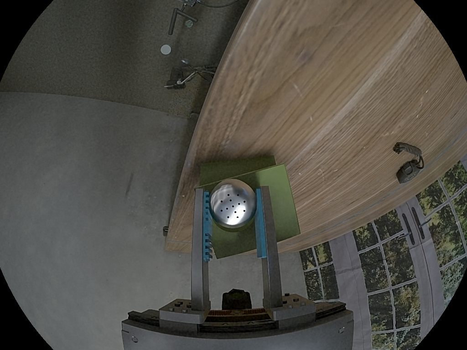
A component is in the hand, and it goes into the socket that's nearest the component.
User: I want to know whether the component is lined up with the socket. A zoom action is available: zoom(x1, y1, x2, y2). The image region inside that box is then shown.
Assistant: zoom(170, 130, 290, 250)
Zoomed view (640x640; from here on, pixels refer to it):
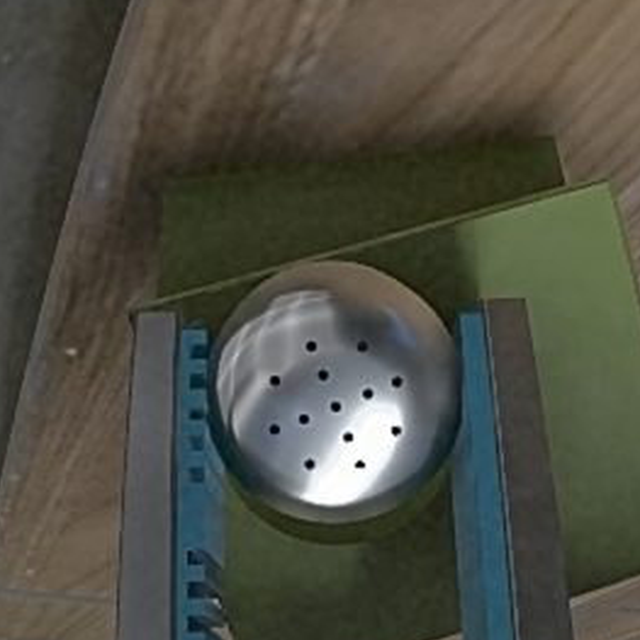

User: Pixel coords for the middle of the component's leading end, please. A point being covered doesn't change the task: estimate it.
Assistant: [331, 376]

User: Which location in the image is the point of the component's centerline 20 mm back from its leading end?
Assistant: [335, 404]

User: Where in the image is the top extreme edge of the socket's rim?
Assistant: [337, 312]

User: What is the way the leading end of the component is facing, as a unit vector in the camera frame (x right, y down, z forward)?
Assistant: [-0.03, -0.02, 1.00]

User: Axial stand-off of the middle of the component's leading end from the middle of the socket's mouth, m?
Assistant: Unclear from nearly end-on: roughly 0.000 to 0.014 m. A look from the side would settle it.

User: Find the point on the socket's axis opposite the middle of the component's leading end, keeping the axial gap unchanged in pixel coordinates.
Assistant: [339, 448]

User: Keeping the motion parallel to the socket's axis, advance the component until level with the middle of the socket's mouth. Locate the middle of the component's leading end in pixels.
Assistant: [329, 365]

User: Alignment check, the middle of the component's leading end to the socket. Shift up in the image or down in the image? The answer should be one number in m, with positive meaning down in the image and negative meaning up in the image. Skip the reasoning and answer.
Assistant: 0.011

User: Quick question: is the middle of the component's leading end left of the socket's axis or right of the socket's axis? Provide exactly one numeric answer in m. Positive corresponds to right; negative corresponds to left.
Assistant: -0.001

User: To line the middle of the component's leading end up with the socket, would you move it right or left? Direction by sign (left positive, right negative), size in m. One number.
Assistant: -0.001

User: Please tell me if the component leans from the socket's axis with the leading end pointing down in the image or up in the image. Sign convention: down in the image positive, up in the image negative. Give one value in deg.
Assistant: -1

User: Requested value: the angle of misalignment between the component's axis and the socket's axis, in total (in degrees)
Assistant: 1°
